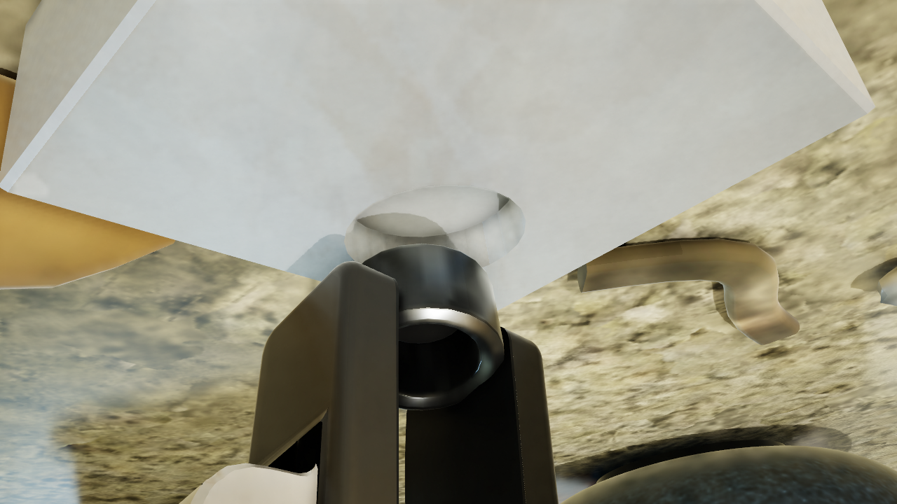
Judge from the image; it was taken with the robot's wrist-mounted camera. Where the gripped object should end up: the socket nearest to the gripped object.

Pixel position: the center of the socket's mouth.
(436, 236)
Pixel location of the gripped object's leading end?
(418, 296)
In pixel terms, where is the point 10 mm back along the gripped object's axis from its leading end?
(424, 354)
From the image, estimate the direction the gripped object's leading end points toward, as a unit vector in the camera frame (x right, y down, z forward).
[-0.10, -0.68, 0.73]
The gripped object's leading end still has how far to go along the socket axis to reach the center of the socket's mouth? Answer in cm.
0.55 cm
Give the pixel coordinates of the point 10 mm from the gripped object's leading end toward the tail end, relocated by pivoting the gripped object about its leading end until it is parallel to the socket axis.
(427, 366)
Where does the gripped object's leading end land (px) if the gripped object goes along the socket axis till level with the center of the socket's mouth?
(414, 260)
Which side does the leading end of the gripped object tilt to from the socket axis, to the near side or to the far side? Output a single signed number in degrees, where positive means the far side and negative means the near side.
17.6
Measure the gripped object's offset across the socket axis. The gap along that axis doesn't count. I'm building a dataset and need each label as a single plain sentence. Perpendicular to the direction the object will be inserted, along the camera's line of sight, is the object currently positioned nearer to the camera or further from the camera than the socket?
It is positioned further from the camera.
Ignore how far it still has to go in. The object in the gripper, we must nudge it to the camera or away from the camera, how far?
To the camera, 5.8 mm.
